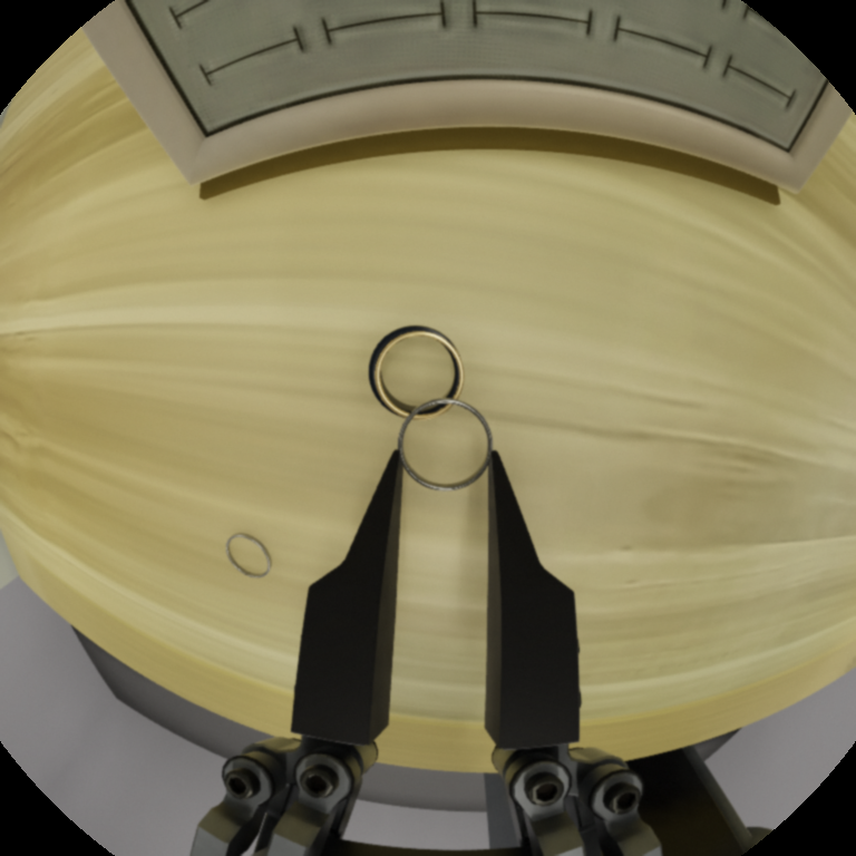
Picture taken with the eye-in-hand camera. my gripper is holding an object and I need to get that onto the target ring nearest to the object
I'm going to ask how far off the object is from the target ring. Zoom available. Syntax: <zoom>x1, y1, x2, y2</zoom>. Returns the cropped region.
<zoom>280, 240, 630, 590</zoom>
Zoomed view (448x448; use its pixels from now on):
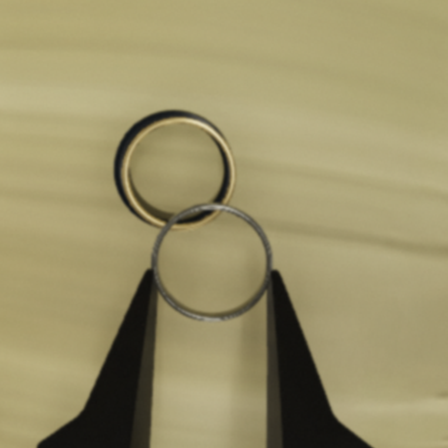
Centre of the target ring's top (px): (178, 175)
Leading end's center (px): (212, 261)
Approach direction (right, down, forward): [0.07, -0.26, 0.96]
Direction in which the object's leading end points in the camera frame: [0.06, -0.21, 0.98]
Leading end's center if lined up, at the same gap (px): (174, 180)
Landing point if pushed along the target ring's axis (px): (213, 250)
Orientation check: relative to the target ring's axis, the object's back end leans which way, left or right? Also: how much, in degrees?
Right, 1 deg
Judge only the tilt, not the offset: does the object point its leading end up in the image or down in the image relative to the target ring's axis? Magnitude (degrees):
Down, 3 deg
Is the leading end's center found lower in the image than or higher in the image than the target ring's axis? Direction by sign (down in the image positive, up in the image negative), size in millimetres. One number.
14.2
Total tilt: 3 deg
